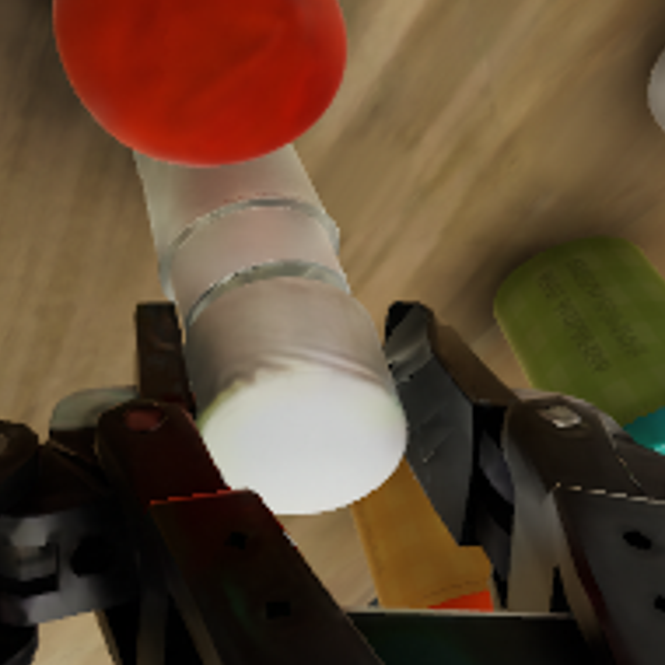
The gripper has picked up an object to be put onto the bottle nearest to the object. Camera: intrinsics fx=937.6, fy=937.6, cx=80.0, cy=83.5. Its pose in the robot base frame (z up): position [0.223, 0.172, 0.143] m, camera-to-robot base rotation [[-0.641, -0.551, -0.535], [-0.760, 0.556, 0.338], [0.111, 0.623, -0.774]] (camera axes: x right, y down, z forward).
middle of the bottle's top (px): [268, 317]
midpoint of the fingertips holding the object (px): [273, 349]
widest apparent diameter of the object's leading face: 196 px
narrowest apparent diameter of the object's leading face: 142 px
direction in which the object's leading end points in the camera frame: [0.01, -0.49, 0.87]
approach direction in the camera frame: [-0.11, -0.62, 0.77]
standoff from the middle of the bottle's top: 5.9 mm
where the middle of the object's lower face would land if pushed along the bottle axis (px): [269, 323]
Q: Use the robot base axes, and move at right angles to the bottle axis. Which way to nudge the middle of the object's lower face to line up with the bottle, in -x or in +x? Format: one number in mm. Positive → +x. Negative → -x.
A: 1.5
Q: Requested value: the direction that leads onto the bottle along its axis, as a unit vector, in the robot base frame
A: [0.00, 0.00, -1.00]
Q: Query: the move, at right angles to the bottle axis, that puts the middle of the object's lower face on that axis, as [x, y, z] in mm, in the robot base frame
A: [1.5, -0.7, 0.0]
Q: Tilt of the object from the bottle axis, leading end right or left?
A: right
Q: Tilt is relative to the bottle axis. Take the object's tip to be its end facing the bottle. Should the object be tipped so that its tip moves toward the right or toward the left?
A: Its tip should move toward the left.
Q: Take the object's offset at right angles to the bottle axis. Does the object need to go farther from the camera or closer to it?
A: Closer to the camera, by 1.6 mm.
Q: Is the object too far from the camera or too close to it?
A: Too far from the camera, by 1.6 mm.
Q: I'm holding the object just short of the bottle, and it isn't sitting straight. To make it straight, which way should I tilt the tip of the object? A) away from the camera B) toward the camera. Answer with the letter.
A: B
